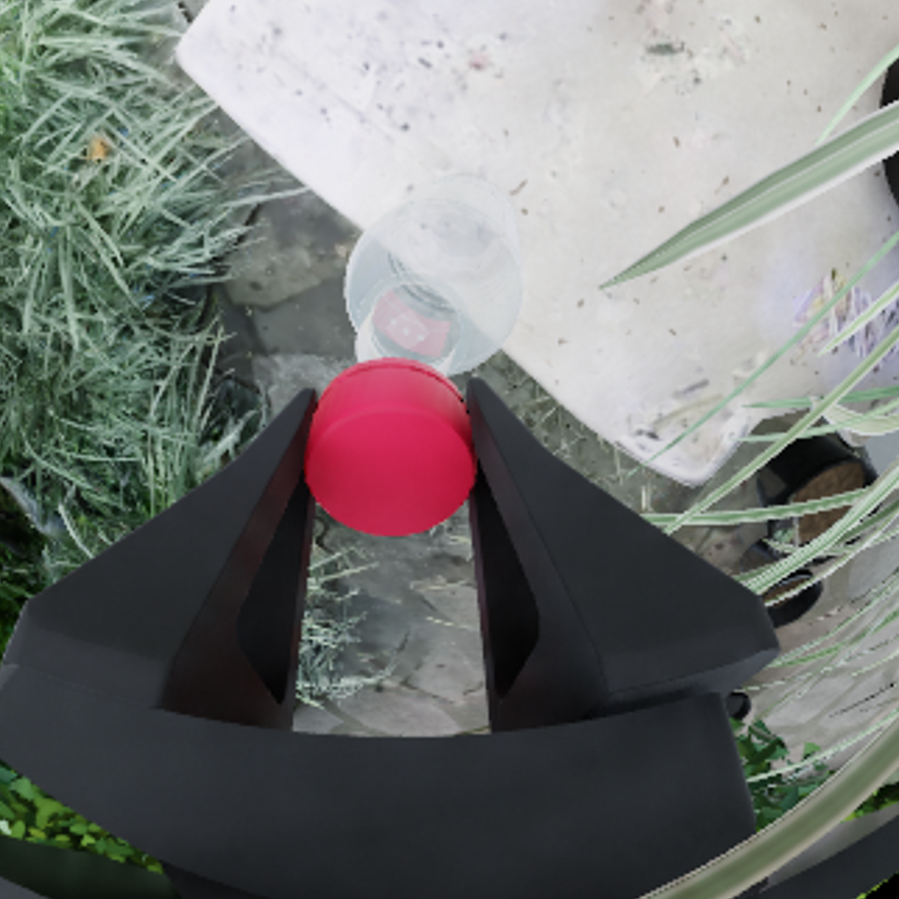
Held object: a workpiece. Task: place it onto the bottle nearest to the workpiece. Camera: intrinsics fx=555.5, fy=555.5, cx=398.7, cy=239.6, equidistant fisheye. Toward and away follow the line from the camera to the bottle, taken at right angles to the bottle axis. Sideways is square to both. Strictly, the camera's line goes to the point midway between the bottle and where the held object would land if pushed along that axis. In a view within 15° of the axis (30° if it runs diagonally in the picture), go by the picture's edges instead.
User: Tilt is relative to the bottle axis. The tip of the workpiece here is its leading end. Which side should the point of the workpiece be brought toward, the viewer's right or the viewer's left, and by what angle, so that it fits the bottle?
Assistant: The viewer's right, 10°
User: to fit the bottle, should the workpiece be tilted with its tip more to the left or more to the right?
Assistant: right
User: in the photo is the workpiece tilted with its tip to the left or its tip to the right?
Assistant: left
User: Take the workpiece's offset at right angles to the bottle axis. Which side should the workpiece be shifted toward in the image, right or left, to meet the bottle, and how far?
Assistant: Left, 4.7 mm
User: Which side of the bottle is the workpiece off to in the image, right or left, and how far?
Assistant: Right, 4.7 mm
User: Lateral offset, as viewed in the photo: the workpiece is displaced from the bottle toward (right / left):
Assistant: Right
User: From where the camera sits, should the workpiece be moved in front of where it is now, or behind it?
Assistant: in front
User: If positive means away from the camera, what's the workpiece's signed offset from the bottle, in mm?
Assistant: +2.9 mm
